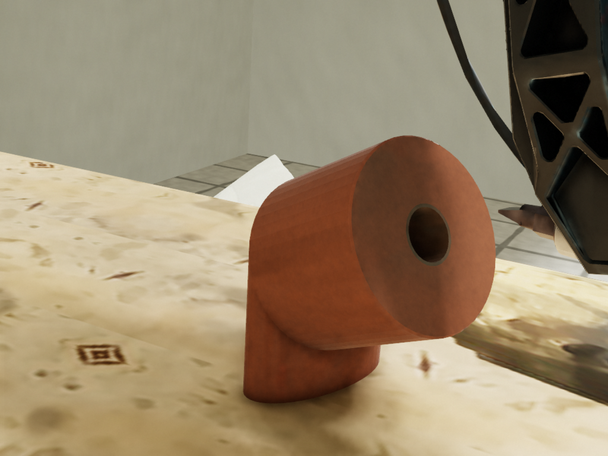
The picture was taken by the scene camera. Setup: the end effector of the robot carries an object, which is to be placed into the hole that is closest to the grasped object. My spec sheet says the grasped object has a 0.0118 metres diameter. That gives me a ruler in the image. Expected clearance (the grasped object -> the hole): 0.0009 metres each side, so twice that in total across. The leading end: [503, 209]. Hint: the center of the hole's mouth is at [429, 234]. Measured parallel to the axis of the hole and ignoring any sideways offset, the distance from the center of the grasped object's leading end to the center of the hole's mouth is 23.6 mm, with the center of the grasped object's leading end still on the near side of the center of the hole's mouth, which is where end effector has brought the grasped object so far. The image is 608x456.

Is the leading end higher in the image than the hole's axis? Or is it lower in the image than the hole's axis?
higher
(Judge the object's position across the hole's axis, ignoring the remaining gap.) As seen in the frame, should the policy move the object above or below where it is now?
Below
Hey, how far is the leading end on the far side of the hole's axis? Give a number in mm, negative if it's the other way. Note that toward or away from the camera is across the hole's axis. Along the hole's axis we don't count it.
-1.1
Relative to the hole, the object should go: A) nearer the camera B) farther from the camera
B
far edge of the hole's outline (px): [447, 229]
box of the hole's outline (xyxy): [408, 206, 448, 262]
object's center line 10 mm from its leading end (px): [544, 220]
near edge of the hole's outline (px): [409, 239]
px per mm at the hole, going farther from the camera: 2.8
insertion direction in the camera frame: [-0.60, 0.19, 0.78]
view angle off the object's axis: 58 deg
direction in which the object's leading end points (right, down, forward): [-0.65, -0.23, 0.72]
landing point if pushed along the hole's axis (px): [424, 230]
